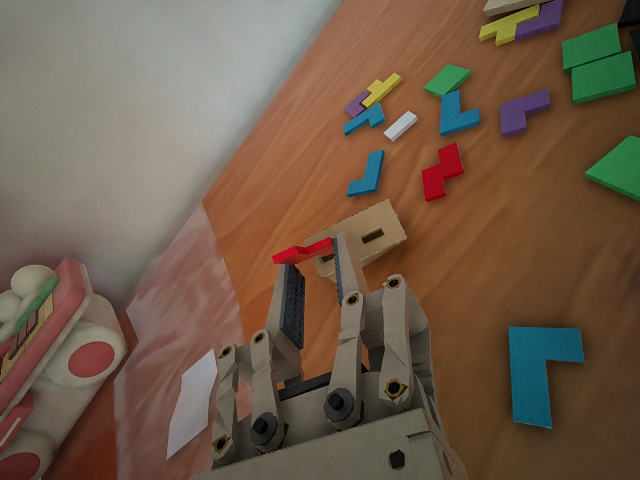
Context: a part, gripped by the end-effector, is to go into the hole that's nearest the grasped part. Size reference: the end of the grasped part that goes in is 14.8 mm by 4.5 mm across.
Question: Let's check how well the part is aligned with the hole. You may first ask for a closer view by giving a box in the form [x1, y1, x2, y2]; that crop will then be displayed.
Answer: [310, 190, 410, 290]
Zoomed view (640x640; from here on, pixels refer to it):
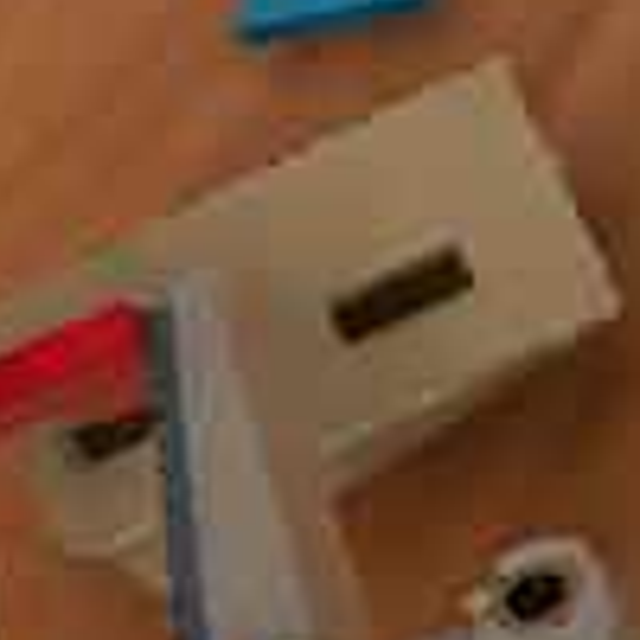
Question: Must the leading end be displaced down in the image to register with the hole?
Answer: Yes
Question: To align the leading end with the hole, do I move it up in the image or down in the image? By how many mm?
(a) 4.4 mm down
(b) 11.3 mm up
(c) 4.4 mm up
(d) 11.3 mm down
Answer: a
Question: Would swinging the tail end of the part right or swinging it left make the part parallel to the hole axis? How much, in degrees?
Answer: 7.8° right
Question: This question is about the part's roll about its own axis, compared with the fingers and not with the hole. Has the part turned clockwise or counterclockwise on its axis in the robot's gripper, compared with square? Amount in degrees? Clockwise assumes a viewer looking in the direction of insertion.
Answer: 1.4° clockwise
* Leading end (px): [152, 376]
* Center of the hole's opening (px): [124, 422]
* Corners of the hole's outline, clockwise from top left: [51, 430], [178, 370], [199, 415], [71, 475]
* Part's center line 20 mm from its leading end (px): [90, 363]
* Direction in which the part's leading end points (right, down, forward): [0.33, 0.08, 0.94]
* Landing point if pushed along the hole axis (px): [179, 382]
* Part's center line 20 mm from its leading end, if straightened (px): [119, 368]
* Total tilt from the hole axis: 8.0°
